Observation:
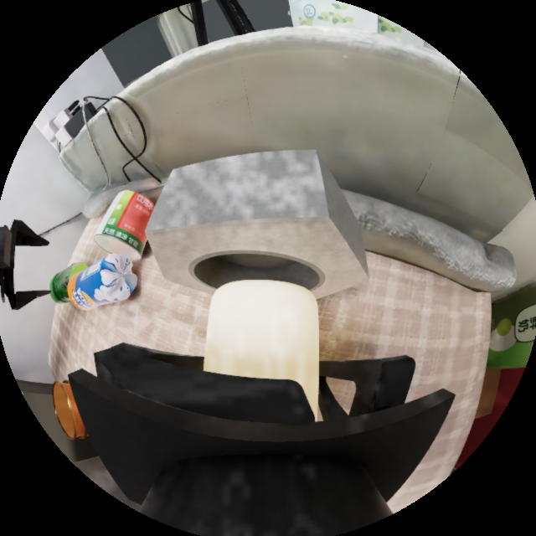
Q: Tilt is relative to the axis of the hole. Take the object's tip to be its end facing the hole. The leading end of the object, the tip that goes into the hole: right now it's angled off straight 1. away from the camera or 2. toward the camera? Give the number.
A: 1
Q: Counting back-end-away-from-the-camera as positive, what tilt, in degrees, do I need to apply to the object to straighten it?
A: 2 degrees
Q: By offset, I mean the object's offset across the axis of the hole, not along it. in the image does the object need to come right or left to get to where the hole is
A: left
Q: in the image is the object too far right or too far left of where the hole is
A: too far right
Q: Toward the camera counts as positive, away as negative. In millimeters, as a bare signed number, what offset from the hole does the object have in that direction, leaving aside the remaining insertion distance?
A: -15.3
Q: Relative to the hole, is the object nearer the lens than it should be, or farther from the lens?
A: Farther
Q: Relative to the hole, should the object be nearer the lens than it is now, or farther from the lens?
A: Nearer
